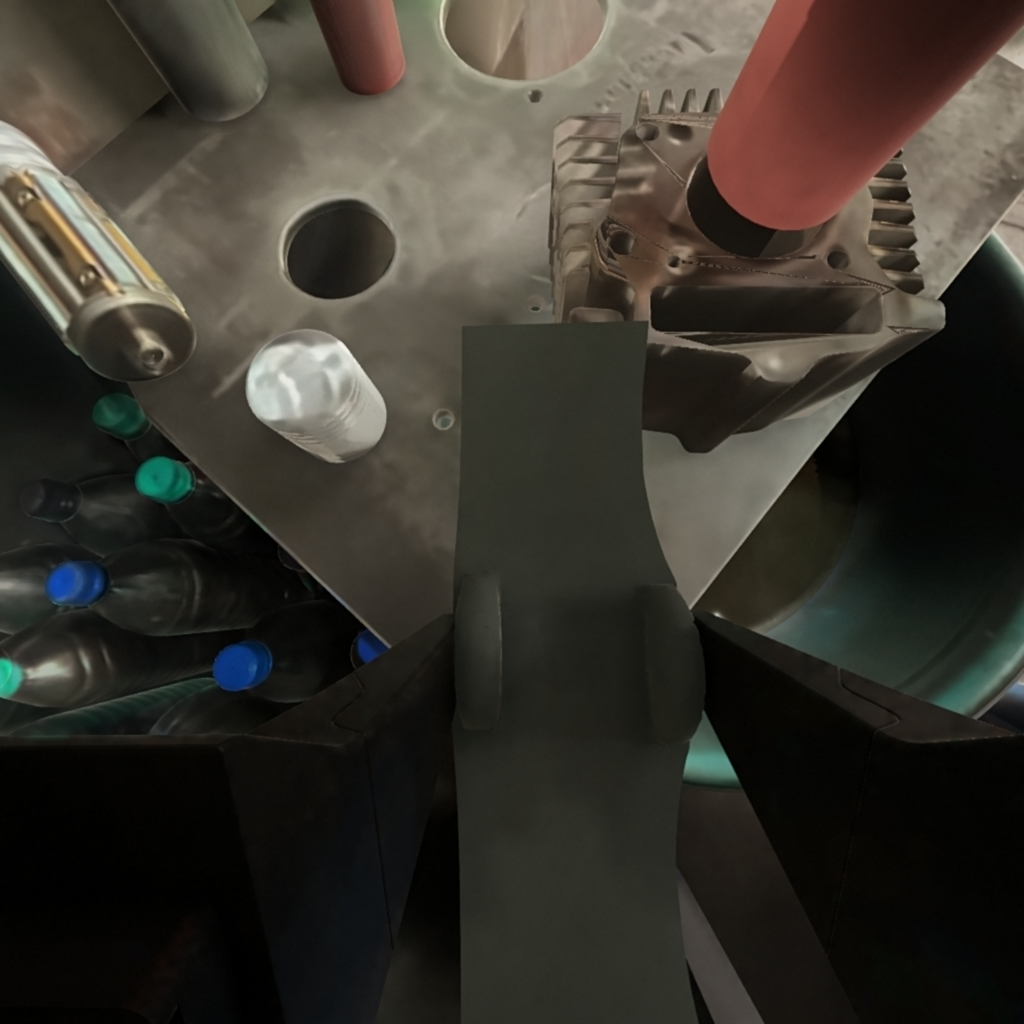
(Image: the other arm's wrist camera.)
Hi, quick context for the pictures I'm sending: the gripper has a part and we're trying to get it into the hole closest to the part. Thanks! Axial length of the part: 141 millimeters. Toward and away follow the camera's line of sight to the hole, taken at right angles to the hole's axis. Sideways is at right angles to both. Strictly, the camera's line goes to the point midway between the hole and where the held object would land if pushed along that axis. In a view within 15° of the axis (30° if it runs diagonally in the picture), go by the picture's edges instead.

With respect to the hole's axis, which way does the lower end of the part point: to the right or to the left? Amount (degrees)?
left, 6 degrees

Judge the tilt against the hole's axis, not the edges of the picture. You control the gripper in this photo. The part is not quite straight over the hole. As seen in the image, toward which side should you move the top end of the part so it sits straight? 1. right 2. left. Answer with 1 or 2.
2

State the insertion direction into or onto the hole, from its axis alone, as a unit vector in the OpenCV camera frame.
[0.03, 0.18, 0.98]

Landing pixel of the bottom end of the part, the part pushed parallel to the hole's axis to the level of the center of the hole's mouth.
(753, 209)

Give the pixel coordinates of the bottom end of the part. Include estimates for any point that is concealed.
(782, 159)

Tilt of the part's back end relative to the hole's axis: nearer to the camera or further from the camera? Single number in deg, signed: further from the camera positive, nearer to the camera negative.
-1

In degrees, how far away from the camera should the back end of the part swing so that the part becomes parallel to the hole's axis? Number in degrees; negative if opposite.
1

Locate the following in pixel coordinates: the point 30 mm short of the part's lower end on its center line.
(861, 48)

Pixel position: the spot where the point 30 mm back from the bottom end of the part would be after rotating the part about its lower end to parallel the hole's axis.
(850, 41)

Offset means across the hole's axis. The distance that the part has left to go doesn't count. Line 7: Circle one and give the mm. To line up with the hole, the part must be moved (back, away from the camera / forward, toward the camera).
Back, away from the camera, 6 mm

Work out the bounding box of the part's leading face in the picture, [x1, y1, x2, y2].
[707, 92, 855, 230]

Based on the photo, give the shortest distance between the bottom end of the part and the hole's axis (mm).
6 mm
